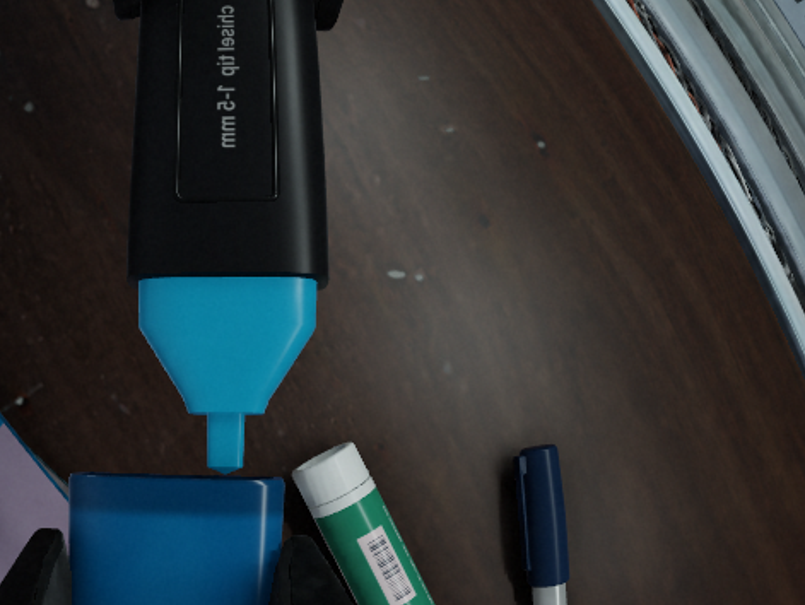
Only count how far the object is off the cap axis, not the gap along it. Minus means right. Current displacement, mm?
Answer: -6.1 mm
